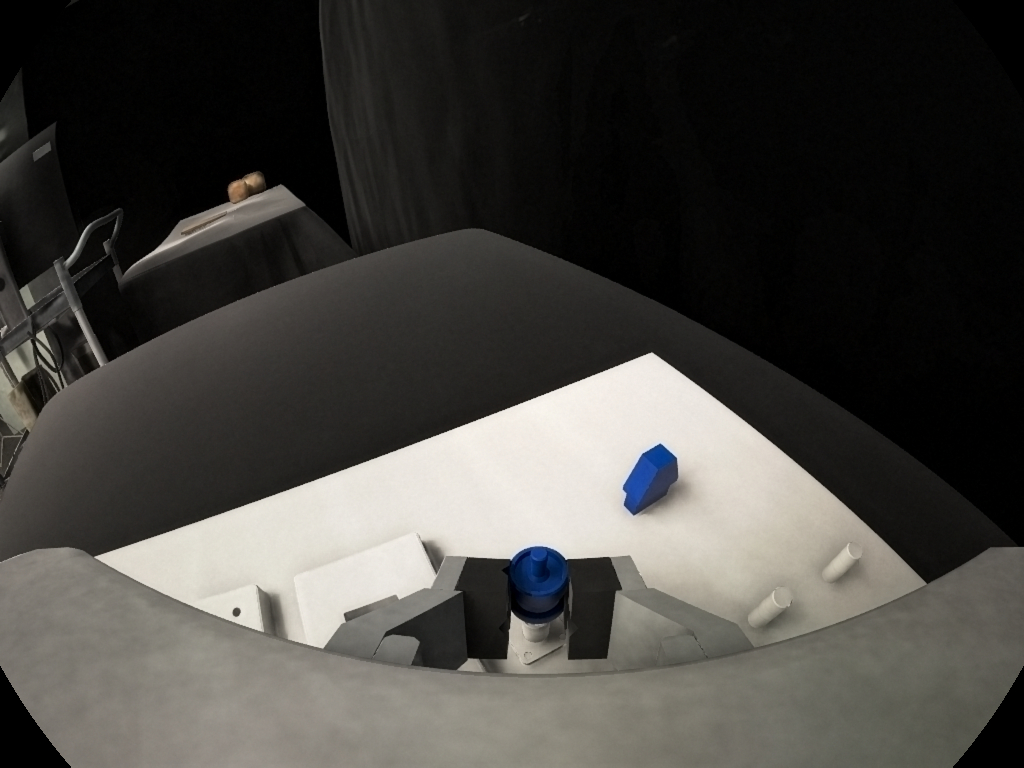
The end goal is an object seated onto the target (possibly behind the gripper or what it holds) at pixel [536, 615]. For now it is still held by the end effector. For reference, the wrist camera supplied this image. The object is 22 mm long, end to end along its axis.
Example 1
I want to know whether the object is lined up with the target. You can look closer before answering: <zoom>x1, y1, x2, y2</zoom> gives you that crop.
<zoom>470, 520, 620, 670</zoom>
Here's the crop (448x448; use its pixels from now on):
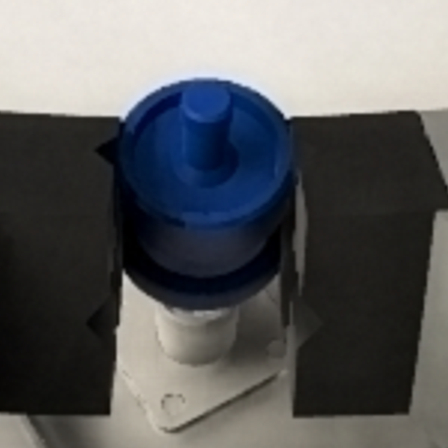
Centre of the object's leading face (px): (201, 235)
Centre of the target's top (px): (197, 285)
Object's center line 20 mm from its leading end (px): (207, 110)
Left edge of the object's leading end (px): (113, 233)
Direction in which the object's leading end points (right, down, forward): [0.03, 0.84, 0.55]
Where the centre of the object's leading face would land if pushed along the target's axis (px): (199, 301)
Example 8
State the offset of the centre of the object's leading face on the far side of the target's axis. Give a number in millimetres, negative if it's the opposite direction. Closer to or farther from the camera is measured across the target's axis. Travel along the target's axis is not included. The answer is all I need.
-1.7
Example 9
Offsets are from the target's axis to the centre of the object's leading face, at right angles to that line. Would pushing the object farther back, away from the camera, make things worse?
No
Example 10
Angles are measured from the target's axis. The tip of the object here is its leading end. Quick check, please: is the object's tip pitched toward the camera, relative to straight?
Yes
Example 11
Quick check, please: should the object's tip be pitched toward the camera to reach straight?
No
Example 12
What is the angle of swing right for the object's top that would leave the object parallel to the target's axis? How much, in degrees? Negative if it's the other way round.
-0.6
